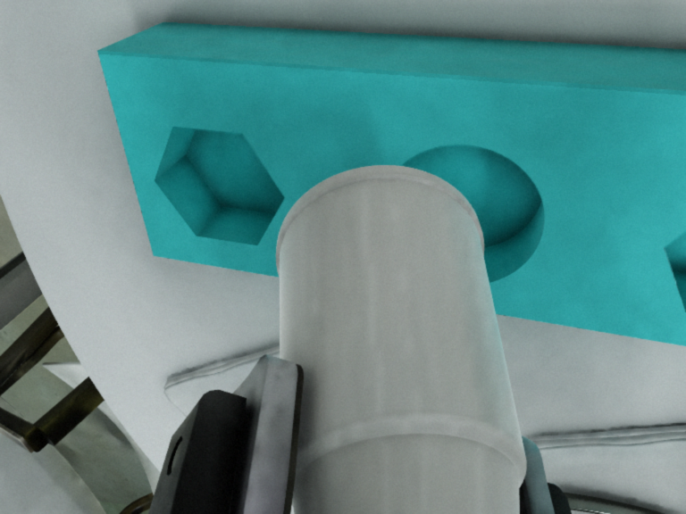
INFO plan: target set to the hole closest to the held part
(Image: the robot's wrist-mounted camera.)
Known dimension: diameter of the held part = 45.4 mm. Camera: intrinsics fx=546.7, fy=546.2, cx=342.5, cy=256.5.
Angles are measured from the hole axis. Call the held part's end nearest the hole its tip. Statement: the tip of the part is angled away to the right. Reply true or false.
false
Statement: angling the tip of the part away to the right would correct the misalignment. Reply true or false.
true
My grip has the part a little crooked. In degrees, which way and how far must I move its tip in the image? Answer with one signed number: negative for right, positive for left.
-18°
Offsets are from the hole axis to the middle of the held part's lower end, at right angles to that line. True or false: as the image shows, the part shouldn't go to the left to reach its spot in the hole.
True
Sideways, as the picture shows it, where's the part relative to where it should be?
Too far left
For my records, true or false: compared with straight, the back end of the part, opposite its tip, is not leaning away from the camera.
False
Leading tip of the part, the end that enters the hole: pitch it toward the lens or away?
Away
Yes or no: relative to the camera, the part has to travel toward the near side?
No
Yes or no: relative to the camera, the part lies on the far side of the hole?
No
